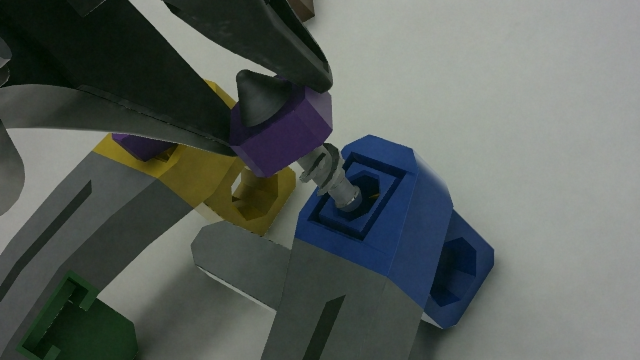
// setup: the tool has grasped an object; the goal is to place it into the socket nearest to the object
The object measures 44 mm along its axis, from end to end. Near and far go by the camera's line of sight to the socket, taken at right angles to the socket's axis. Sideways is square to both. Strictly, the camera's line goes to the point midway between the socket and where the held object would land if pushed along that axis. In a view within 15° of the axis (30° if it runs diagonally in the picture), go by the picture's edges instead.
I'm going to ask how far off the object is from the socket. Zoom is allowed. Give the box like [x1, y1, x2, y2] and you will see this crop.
[280, 110, 440, 270]
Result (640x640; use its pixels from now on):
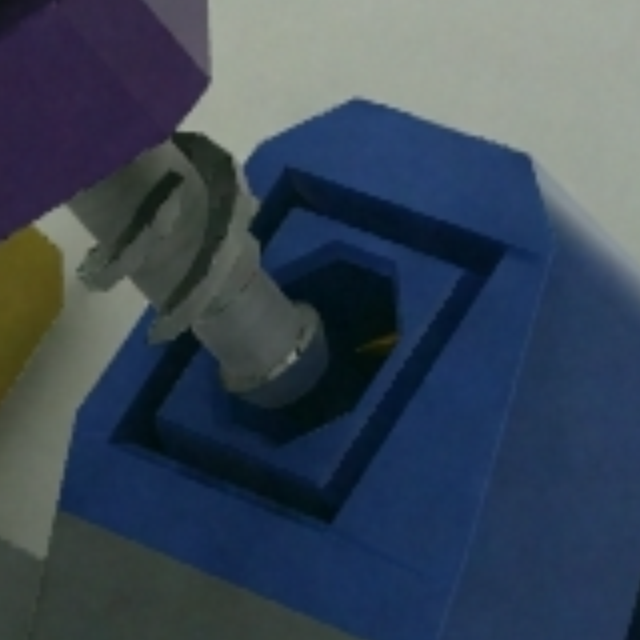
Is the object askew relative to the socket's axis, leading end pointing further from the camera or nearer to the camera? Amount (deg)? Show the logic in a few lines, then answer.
Leading end at [295, 378]
20 mm back along its center line: [94, 145]
If it were straight, that would be at [100, 198]
The difference has a component of 47.9 px further from the camera
At about 11.04 px/mm, that's 47.9 / 11.04 = 4.3 mm
Its rear end leans asin(4.3 / 20) = 12° that way, so its leading end points nearer to the camera
Answer: nearer, 12 degrees
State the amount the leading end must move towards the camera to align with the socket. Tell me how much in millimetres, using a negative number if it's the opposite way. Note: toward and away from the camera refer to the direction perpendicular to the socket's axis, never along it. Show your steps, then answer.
Leading end at [295, 378], socket at [304, 344]
Gap along the axis ≈ 1.5 mm
Pushed straight in, it lands at [308, 390]
Its miss has a component of 34.8 px nearer to the camera
Scale that way ≈ 11.24 px/mm
Offset = 34.8 / 11.24 = 3.1 mm
Answer: -3.1
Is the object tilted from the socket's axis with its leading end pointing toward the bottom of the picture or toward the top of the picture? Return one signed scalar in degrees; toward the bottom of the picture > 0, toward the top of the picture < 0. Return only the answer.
6
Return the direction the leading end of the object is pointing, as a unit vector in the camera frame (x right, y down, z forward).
[0.58, 0.67, 0.46]
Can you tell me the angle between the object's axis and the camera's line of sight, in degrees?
61 degrees
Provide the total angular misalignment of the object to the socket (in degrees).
14 degrees
